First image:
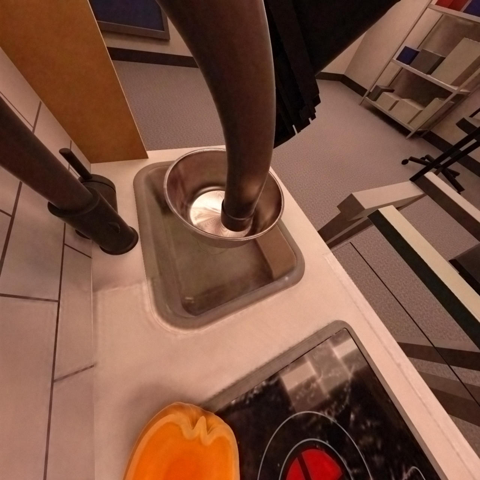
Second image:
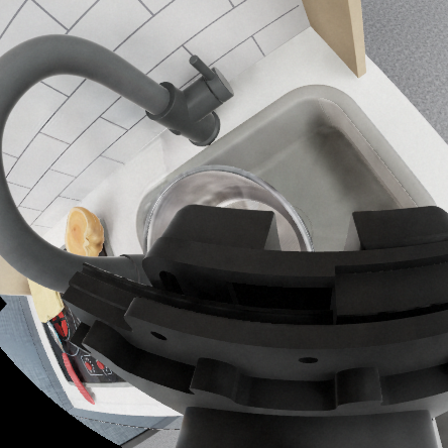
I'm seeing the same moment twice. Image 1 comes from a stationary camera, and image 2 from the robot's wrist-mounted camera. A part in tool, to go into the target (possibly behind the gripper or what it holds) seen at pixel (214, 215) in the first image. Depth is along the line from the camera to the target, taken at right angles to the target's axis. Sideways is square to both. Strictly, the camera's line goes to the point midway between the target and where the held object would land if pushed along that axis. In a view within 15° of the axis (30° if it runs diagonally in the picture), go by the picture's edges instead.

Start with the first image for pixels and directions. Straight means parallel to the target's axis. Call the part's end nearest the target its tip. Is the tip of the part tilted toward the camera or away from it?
away
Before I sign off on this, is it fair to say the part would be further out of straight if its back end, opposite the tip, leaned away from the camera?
No
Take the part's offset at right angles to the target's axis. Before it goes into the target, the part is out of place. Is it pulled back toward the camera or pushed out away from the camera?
Pulled back
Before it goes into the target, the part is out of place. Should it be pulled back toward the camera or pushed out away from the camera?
Pushed out
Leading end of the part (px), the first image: [223, 214]
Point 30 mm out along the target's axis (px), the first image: [214, 199]
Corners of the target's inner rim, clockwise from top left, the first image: [136, 168], [237, 157], [305, 270], [168, 331]
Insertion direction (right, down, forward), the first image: [-0.16, 0.47, 0.87]
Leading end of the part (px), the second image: [249, 251]
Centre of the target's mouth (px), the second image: [258, 235]
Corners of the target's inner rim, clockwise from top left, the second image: [134, 210], [319, 79], [444, 237], [208, 362]
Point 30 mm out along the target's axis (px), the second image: [241, 238]
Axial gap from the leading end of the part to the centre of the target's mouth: 10 mm
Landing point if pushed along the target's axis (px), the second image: [254, 250]
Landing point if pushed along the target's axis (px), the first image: [222, 219]
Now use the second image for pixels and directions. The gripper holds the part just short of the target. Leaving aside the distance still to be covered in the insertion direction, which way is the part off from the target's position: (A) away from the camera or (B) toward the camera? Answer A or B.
A
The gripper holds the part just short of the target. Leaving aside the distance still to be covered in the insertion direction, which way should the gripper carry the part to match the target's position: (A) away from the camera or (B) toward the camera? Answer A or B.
B
